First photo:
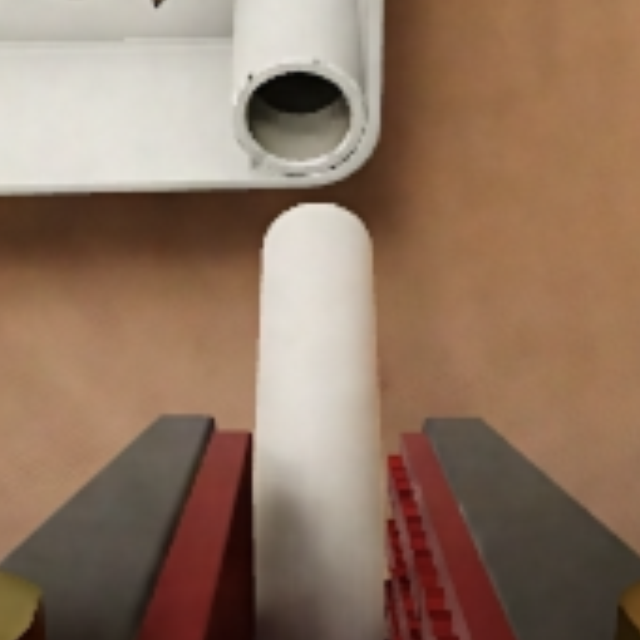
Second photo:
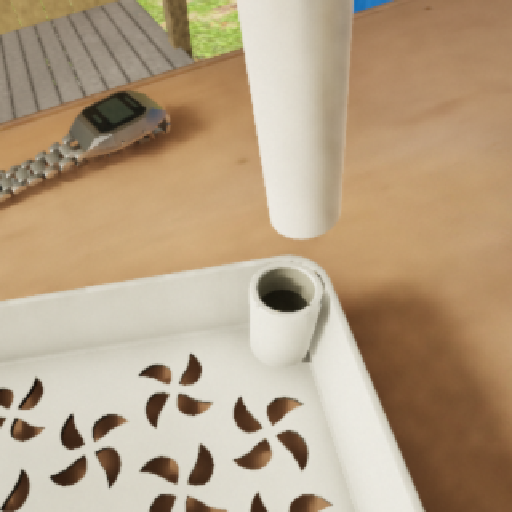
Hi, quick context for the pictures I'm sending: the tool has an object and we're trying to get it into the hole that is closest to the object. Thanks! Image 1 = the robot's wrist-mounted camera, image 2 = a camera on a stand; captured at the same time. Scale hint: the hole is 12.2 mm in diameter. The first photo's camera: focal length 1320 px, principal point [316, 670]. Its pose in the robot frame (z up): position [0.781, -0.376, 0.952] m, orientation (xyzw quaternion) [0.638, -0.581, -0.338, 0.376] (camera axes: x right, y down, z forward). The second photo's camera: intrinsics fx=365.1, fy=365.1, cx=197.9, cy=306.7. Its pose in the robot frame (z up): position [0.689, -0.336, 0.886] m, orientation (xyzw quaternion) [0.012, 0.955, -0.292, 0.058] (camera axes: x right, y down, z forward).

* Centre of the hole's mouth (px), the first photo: [298, 120]
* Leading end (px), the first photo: [317, 249]
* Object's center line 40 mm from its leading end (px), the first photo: [317, 501]
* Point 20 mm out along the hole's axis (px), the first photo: [298, 241]
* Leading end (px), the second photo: [304, 214]
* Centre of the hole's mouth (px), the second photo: [286, 287]
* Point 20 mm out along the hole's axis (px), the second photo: [295, 219]
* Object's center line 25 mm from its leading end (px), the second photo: [297, 69]
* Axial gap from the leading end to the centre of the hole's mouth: 18.9 mm
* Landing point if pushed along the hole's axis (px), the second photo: [294, 279]
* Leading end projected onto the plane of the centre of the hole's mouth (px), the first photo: [316, 136]

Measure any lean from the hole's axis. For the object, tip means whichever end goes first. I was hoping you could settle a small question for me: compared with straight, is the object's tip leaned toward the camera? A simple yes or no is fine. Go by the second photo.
No

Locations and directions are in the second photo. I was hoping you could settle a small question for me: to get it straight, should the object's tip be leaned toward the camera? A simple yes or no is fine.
Yes

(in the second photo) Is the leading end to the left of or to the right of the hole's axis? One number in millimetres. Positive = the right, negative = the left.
+1.4

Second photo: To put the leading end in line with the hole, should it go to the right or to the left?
Left

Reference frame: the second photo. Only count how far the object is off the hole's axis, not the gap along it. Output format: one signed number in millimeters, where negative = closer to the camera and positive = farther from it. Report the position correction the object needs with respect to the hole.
-2.7

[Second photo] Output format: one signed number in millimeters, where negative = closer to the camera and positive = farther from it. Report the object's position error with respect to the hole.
2.7

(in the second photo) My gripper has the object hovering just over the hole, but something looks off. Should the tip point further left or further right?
Further left.

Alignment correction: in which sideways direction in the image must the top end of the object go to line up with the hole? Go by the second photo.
Right
